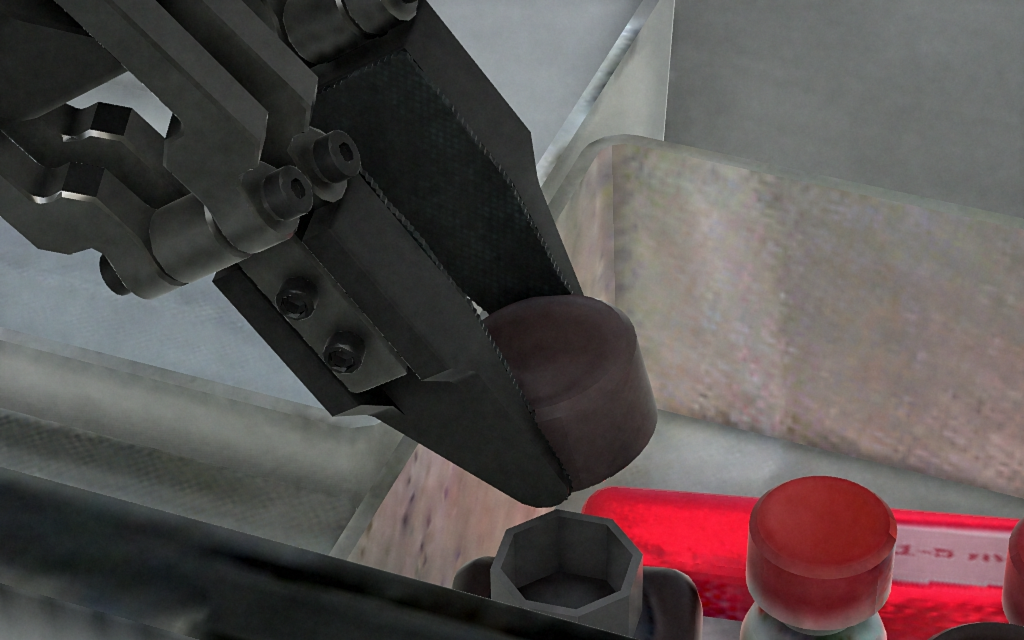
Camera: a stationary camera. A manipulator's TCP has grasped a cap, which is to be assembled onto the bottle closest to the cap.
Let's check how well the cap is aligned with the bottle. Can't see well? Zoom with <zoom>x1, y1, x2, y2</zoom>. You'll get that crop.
<zoom>340, 220, 760, 640</zoom>
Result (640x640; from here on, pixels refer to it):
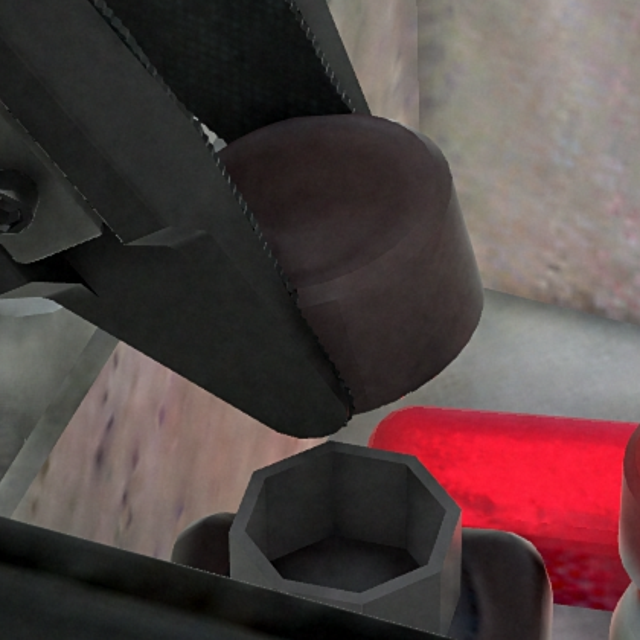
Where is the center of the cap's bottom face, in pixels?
(341, 325)
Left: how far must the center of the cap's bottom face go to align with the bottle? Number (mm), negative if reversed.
-0.3
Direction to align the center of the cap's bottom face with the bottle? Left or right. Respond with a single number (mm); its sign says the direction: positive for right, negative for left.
0.3
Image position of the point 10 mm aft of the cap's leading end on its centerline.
(315, 244)
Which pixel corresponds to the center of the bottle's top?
(346, 520)
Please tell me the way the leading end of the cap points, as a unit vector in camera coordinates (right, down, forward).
[0.25, 0.76, 0.60]
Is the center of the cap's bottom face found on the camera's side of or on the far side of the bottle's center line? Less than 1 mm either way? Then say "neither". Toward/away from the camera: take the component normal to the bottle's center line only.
neither
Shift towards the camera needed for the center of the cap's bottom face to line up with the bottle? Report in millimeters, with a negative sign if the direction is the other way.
0.3
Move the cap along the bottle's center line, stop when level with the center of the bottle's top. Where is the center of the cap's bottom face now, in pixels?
(342, 518)
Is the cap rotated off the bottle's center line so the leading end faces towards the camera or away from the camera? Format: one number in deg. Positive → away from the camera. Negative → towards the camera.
-1.7
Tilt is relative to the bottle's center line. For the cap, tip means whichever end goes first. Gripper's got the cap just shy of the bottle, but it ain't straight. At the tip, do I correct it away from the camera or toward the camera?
Away
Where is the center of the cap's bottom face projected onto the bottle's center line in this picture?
(344, 327)
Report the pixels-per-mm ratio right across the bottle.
10.4
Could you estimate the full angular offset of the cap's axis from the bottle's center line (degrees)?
13.6
